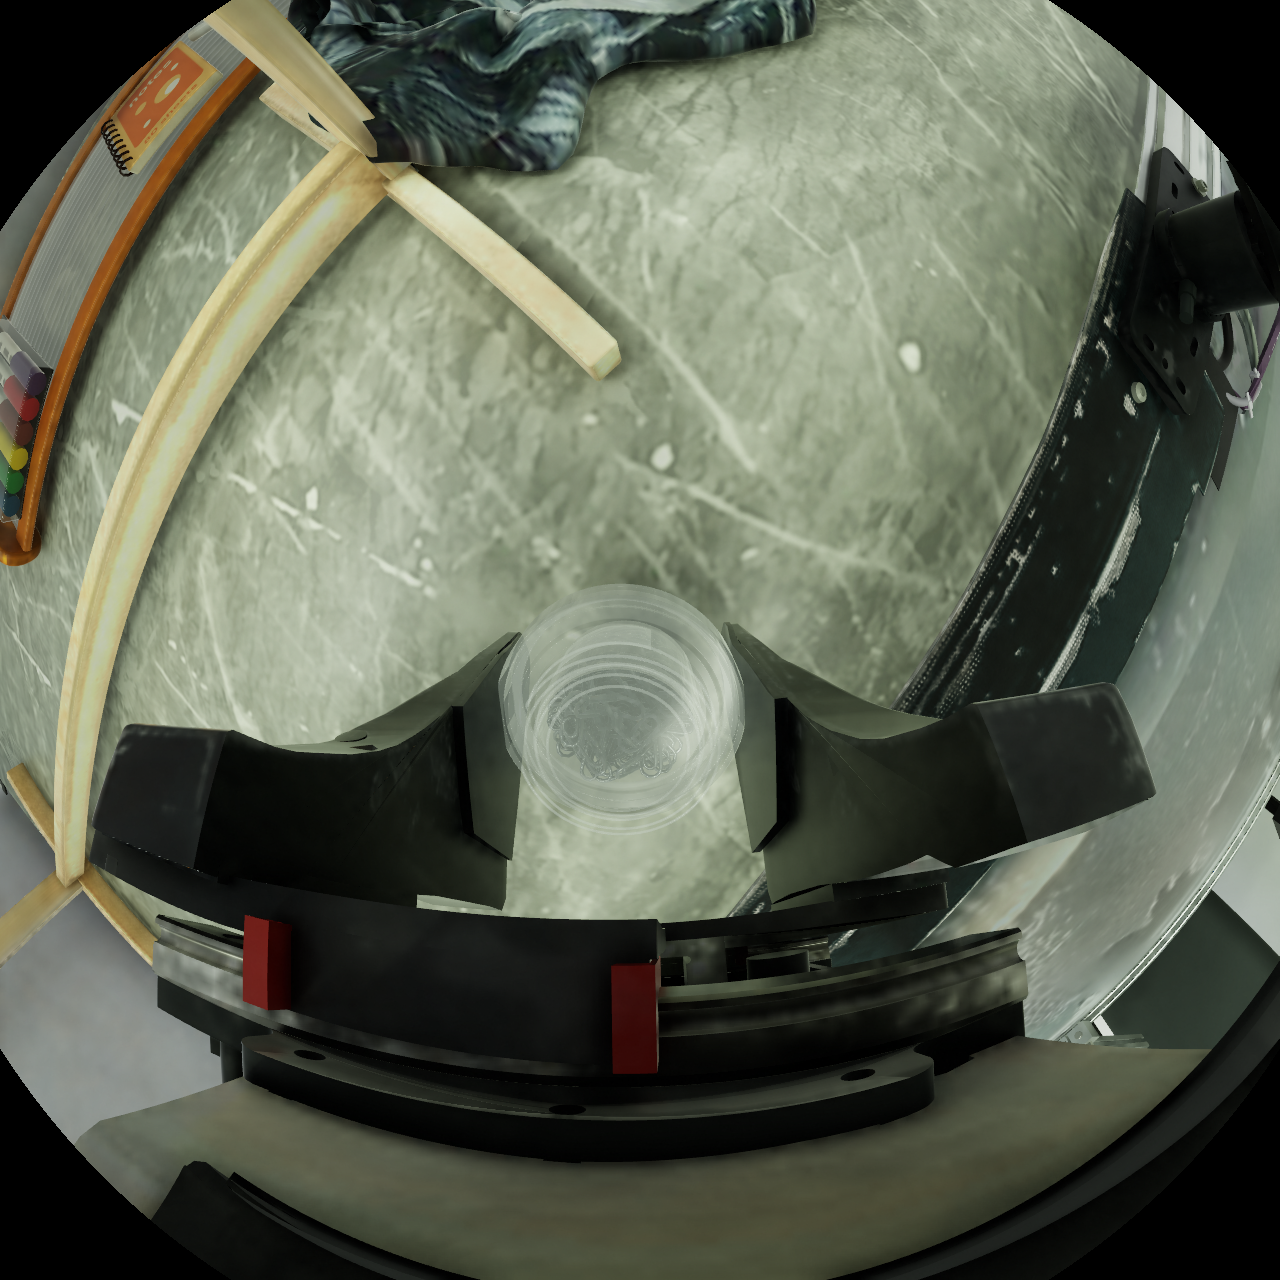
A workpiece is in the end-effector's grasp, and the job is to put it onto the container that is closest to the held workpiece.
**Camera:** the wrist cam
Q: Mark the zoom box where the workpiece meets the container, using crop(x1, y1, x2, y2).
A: crop(320, 330, 880, 890)
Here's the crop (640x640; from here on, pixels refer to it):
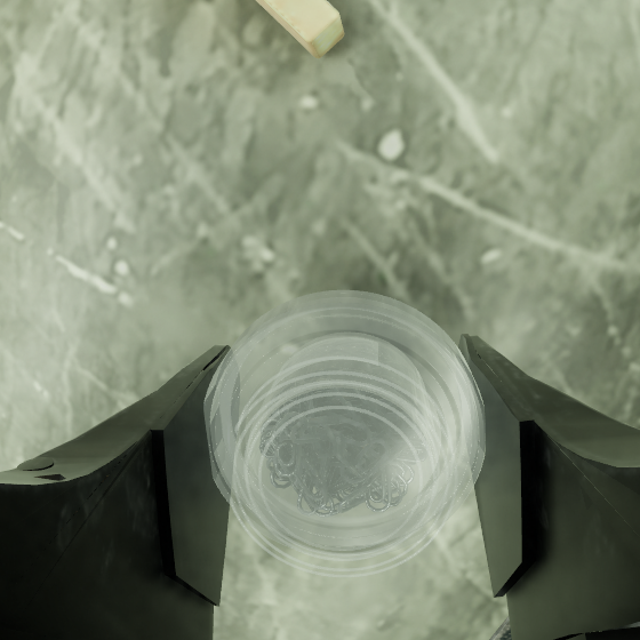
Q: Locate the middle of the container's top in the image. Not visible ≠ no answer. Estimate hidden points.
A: [339, 484]
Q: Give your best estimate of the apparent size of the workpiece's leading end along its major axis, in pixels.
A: 264
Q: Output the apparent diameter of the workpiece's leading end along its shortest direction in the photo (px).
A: 239
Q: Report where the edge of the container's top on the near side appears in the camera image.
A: [350, 393]
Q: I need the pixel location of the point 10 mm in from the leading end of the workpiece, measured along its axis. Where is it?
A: [343, 441]
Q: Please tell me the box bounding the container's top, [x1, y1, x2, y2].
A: [244, 393, 436, 562]
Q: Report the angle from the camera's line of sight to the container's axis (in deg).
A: 29
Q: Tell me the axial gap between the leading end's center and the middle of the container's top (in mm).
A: 10.8
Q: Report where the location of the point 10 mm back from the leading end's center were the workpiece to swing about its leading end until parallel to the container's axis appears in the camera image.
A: [342, 439]
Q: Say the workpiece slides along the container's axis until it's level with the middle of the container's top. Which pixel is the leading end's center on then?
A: [347, 403]
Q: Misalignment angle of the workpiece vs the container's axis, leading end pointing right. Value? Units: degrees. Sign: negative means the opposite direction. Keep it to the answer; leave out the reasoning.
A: -1
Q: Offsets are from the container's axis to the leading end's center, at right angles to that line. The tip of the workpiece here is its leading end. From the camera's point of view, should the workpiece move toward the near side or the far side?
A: Toward the far side.
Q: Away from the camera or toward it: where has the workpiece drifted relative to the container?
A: Toward it
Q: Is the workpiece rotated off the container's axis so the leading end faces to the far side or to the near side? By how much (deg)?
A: 3 degrees to the near side
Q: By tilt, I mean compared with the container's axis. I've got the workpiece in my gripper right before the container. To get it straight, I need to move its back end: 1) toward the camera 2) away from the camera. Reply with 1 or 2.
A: 1
